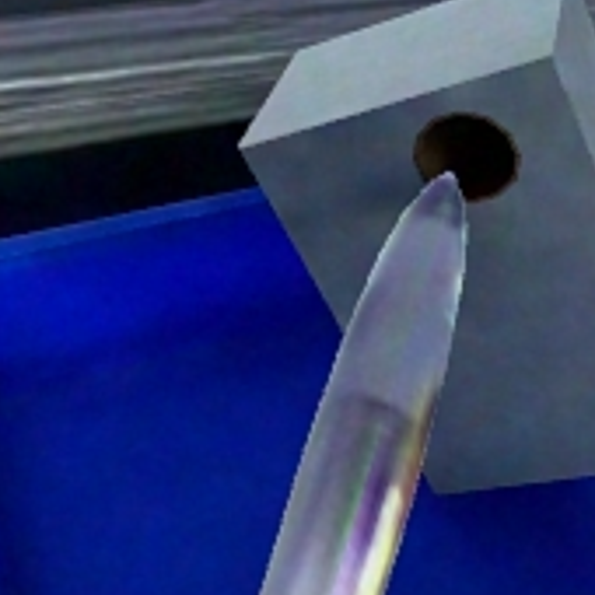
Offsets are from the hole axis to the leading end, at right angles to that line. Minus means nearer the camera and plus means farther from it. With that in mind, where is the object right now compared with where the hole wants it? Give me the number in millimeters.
+3 mm
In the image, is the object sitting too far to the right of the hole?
No
